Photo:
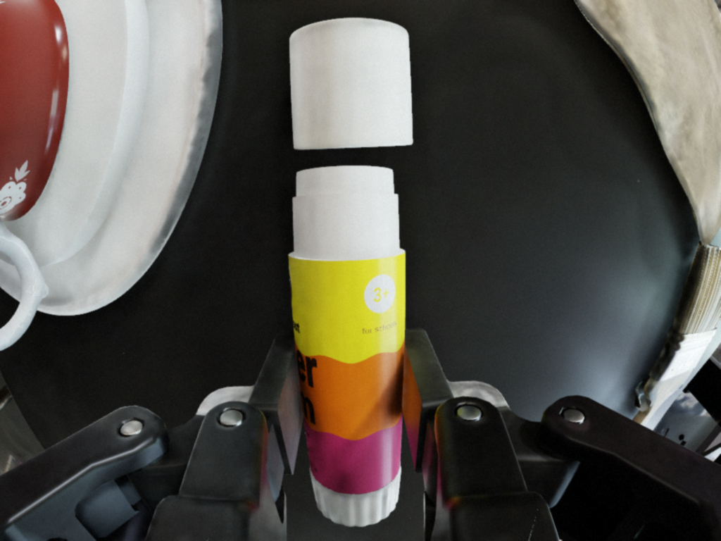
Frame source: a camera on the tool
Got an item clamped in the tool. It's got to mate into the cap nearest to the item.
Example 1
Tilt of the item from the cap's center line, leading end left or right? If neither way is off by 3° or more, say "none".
none
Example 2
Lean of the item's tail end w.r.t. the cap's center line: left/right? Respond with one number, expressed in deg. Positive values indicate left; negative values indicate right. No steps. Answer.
1
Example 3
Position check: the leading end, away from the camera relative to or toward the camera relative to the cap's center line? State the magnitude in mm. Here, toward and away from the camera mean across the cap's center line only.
Can't tell exactly from this view: somewhere between 12 mm toward and 16 mm away. I'd look again from closer, or from another side.
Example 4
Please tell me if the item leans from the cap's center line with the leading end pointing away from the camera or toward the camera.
Away
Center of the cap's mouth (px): [353, 145]
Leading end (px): [344, 169]
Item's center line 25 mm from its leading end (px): [347, 269]
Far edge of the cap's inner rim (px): [352, 143]
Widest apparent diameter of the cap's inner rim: 110 px
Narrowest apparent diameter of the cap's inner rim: 4 px
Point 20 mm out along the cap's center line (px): [356, 219]
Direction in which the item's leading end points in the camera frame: [-0.02, -0.98, -0.19]
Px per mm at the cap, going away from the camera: 0.1
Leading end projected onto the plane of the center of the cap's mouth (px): [343, 146]
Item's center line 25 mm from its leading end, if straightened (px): [349, 263]
